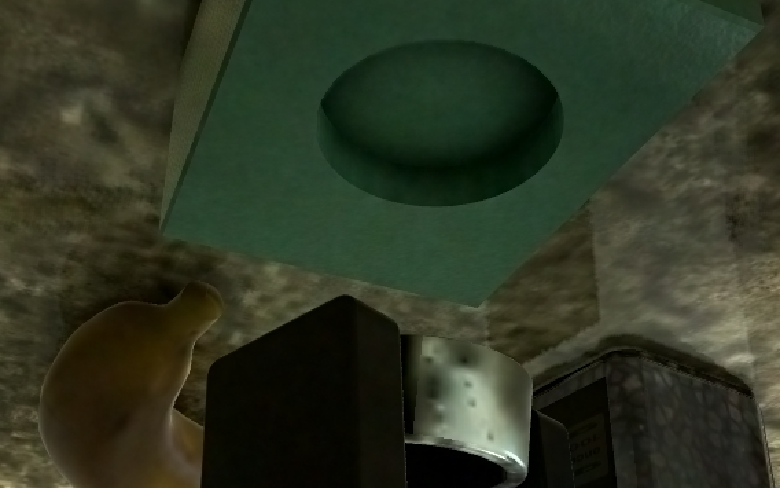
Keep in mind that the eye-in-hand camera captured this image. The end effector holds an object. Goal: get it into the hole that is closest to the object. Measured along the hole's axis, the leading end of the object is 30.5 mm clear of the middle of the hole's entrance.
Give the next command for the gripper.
Tilt the object's back end 6 degrees right and 5 degrees to the near side, pivoting on its leading end. Move the object 2 mm right and 4 mm to the near side. Then guide it straight in.
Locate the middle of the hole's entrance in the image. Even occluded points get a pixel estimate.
(439, 132)
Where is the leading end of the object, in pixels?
(425, 375)
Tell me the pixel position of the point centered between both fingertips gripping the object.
(401, 389)
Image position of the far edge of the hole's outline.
(439, 206)
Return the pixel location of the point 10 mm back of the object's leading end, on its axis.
(416, 461)
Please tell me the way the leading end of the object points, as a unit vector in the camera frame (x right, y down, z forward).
[0.10, -0.94, 0.33]
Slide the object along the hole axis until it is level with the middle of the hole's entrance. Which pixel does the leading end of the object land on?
(422, 157)
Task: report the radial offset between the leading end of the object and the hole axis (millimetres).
5
